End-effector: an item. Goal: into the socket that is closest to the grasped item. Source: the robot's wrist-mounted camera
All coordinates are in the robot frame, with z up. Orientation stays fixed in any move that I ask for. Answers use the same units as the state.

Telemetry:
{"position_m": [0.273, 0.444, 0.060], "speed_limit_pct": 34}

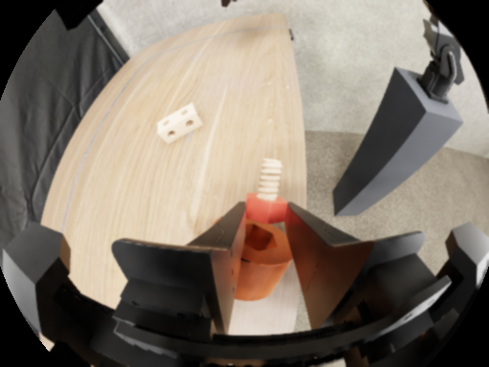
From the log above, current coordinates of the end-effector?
[0.273, 0.444, 0.060]
